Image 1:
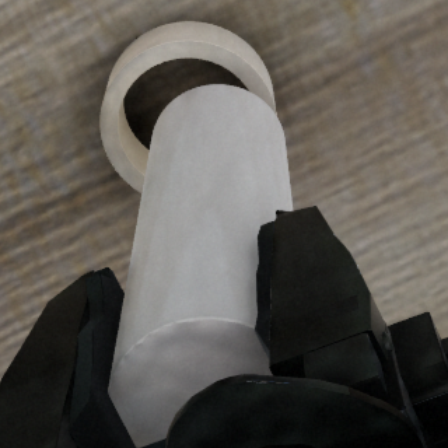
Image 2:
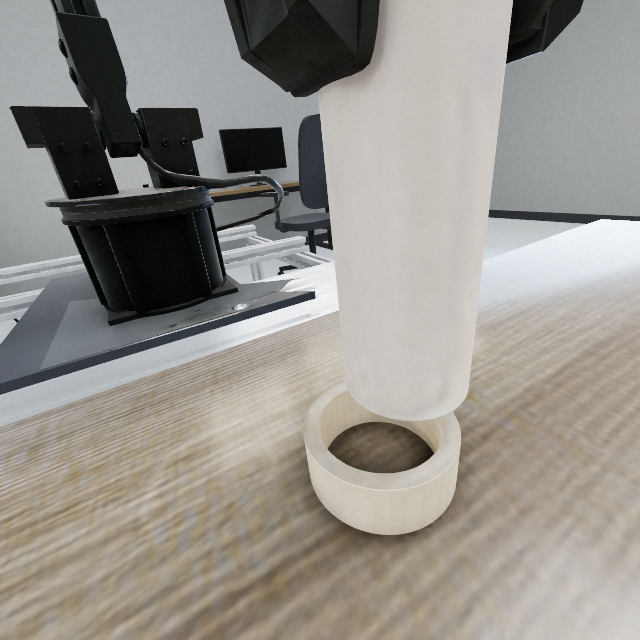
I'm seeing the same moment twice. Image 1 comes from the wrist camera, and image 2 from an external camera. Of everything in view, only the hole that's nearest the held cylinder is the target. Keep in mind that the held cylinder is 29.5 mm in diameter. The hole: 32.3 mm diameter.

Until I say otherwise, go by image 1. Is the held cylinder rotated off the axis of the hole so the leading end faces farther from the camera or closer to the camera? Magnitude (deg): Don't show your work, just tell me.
1° closer
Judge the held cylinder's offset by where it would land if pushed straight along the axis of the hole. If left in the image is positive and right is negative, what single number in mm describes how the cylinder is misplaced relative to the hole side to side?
-6.9 mm
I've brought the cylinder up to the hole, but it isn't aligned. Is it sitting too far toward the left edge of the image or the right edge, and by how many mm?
The right edge, 6.9 mm
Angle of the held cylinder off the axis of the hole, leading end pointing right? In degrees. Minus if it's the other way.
+1
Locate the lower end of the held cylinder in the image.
[218, 146]
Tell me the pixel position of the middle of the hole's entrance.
[188, 125]
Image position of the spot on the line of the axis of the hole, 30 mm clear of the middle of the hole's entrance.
[185, 179]
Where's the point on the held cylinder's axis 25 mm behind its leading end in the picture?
[216, 197]
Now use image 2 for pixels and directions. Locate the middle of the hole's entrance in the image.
[378, 420]
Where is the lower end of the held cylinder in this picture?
[404, 379]
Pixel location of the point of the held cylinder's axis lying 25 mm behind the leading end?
[404, 287]
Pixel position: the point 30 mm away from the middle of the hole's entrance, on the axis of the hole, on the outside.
[375, 320]
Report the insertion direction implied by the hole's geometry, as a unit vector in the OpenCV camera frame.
[0.10, 0.90, 0.42]
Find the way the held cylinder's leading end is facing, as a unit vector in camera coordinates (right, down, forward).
[0.11, 0.89, 0.44]
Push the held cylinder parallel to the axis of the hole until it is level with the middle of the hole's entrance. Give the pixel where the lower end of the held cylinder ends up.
[403, 417]
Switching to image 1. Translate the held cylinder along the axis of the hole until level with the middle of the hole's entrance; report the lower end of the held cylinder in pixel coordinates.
[218, 125]
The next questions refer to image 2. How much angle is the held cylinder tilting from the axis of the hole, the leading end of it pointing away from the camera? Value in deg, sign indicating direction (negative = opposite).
+1
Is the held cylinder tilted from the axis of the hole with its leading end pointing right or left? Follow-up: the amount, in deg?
1° right
